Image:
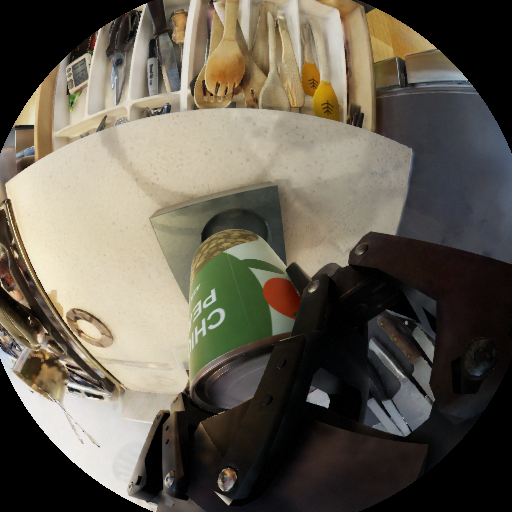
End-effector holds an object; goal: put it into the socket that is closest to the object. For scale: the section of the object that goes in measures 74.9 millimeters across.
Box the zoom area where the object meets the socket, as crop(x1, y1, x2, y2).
crop(80, 150, 350, 420)
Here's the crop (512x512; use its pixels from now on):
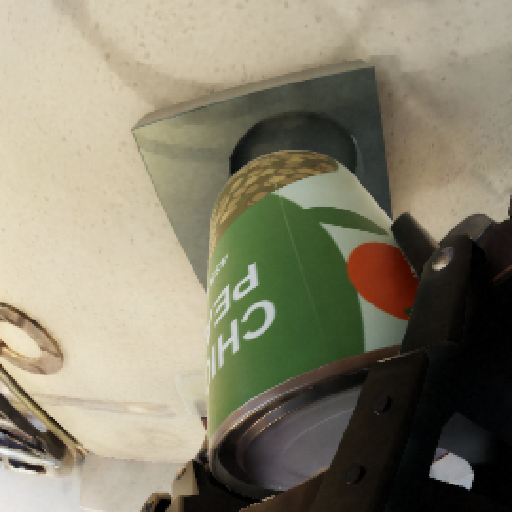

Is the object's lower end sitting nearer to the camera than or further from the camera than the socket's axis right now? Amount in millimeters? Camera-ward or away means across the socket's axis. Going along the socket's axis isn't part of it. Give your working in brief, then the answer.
Leading end at (291, 225), socket at (296, 177)
Gap along the axis ≈ 36.6 mm
Pushed straight in, it lands at (285, 189)
Its miss has a component of 9.4 px further from the camera
Scale that way ≈ 1.61 px/mm
Offset = 9.4 / 1.61 = 5.8 mm
Final answer: Further, 5.8 mm

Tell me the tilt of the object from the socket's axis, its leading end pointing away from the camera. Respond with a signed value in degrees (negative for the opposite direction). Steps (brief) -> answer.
Leading end at (291, 225)
50 mm back along its center line: (313, 294)
If it were straight, that would be at (304, 301)
The difference has a component of 5.0 px nearer to the camera
At about 1.94 px/mm, that's 5.0 / 1.94 = 2.6 mm
Its tail end leans asin(2.6 / 50) = 3° that way, so its leading end points further from the camera
Final answer: 3

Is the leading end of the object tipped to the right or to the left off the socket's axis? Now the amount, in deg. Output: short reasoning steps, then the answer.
Leading end at (291, 225)
50 mm back along its center line: (313, 294)
If it were straight, that would be at (304, 301)
The difference has a component of 10.8 px to the right
At about 2.8 px/mm, that's 10.8 / 2.8 = 3.9 mm
Its tail end leans asin(3.9 / 50) = 4° that way, so its leading end points to the left
Final answer: Left, 4 degrees

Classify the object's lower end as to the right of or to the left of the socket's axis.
Left

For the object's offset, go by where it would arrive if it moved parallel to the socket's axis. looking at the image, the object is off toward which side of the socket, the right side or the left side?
the left side
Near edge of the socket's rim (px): (285, 111)
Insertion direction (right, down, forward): [-0.19, -0.49, 0.85]
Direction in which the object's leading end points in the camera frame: [-0.26, -0.43, 0.86]
